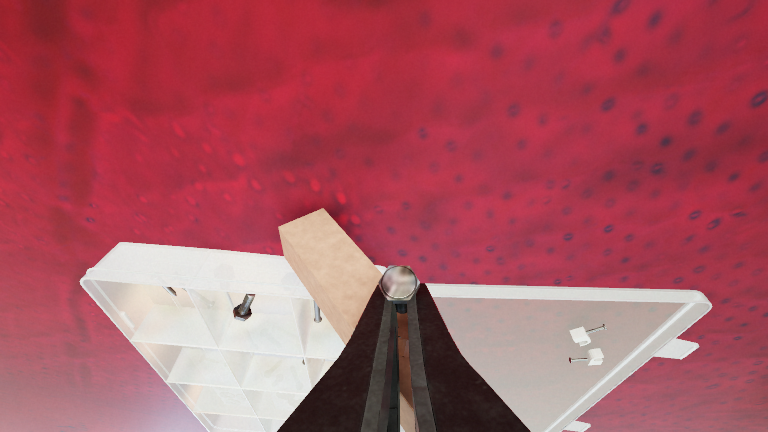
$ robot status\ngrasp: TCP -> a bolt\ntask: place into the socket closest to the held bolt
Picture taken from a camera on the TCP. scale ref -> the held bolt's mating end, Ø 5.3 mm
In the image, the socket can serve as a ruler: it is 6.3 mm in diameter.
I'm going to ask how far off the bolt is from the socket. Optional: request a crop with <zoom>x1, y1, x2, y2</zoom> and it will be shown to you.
<zoom>340, 200, 520, 380</zoom>
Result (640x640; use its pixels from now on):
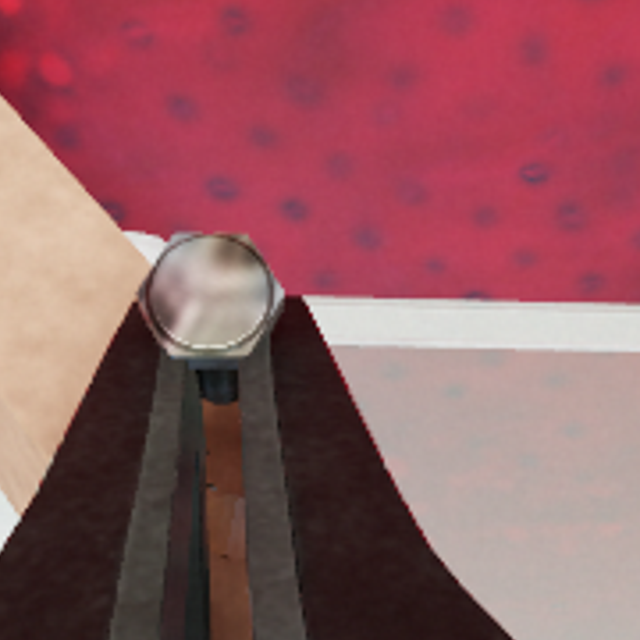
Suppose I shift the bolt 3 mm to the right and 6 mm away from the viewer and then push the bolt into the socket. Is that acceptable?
No. That move goes the wrong way. Swing the bolt's tail end 5.3 degrees to the right and 15.5 degrees away from the viewer, pivoting on its leading end. Shift the bolt 3 mm to the right and 6 mm toward the viewer. Then guide it straight in.
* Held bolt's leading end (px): (221, 379)
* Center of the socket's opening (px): (231, 526)
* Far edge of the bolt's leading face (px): (226, 350)
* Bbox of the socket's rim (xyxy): [197, 495, 264, 559]
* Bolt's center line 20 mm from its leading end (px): (209, 292)
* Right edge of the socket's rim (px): (264, 534)
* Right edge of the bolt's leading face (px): (251, 385)
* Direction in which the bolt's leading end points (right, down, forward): [0.09, 0.54, 0.84]
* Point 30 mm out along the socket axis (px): (269, 339)
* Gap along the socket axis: 15 mm
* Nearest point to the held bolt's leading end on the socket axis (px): (248, 442)
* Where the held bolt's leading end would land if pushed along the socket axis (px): (207, 465)
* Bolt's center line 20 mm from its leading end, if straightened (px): (245, 235)
